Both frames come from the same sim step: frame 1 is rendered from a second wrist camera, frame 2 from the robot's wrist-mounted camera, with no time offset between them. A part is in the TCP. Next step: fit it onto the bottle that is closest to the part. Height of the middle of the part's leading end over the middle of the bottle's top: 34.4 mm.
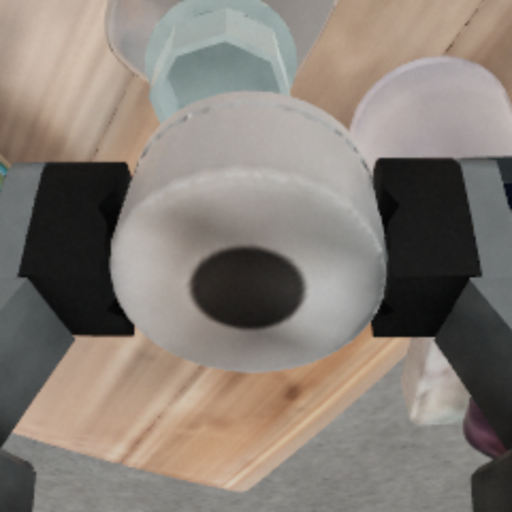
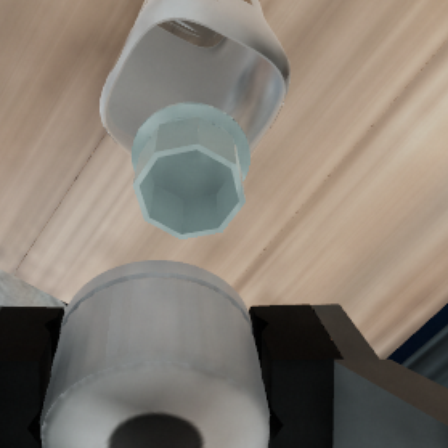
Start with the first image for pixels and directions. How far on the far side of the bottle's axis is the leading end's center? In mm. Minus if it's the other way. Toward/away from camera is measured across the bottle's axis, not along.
-3.7
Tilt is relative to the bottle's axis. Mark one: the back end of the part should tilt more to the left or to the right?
right
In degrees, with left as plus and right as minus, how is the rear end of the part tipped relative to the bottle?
+4.3°
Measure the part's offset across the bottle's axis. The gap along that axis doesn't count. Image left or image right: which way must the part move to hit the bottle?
Image left
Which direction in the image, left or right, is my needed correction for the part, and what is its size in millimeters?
Left, 4.4 mm
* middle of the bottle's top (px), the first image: [220, 99]
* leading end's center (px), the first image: [252, 197]
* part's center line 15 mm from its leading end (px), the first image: [248, 275]
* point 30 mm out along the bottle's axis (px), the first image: [220, 200]
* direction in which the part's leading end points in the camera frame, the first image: [0.02, -0.60, 0.80]
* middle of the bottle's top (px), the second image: [189, 194]
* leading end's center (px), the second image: [156, 332]
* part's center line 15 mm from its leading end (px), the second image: [155, 426]
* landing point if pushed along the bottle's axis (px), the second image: [169, 206]
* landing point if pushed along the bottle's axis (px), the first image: [244, 80]
